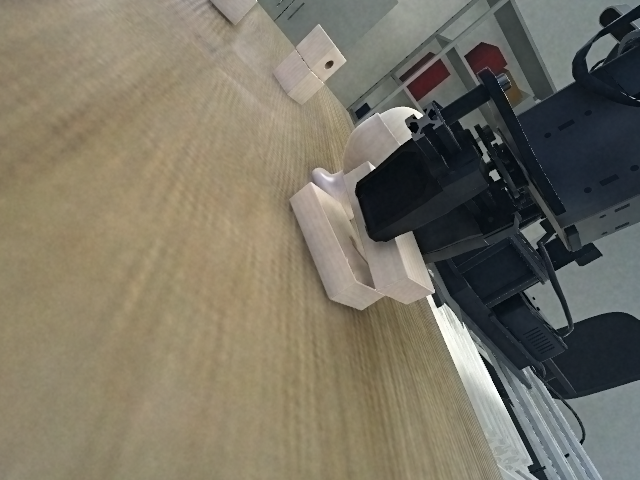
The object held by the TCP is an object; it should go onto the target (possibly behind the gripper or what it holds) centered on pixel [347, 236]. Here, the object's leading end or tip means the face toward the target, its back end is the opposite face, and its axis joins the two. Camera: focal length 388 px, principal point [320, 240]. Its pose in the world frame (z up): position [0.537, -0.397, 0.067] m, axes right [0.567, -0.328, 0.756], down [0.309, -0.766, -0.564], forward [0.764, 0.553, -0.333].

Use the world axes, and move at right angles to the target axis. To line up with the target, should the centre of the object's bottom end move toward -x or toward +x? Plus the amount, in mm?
0 mm

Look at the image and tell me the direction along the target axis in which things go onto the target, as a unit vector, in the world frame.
[0.00, 0.00, -1.00]

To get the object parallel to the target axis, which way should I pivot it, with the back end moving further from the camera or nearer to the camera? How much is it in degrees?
further, 5.7 degrees

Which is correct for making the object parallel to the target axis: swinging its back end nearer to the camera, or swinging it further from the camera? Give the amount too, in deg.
further, 5.7 degrees

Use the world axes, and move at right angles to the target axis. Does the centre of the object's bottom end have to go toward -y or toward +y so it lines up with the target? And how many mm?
+y, 10 mm

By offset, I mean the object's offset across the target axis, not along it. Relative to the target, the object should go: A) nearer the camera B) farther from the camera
B

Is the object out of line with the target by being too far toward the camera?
Yes

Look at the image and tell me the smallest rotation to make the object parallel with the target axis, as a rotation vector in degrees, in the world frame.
[-9, 1, 0]

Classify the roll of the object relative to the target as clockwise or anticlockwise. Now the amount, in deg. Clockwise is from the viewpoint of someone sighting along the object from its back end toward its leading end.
clockwise, 0.9 degrees

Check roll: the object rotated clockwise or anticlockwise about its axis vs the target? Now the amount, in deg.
clockwise, 0.9 degrees

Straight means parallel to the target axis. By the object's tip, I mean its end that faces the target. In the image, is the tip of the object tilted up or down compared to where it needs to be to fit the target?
up

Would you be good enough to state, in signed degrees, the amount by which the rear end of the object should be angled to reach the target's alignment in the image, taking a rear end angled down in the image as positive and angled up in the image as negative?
-7.2°

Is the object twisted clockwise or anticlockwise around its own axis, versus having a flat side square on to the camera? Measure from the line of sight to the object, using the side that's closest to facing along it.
clockwise

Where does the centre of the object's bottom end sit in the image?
[373, 239]

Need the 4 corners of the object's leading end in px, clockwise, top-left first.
[341, 176], [371, 200], [406, 305], [375, 291]

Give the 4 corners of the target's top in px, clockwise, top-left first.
[310, 180], [341, 202], [387, 295], [356, 281]

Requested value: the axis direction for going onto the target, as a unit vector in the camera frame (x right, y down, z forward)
[-0.76, 0.56, 0.33]

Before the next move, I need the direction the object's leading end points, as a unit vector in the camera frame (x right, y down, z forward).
[-0.79, 0.44, 0.43]

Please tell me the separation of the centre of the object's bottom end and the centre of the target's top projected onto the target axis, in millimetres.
10 mm

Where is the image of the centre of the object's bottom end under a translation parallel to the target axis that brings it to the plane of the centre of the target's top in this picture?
[355, 251]

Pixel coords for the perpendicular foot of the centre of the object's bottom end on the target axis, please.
[365, 223]
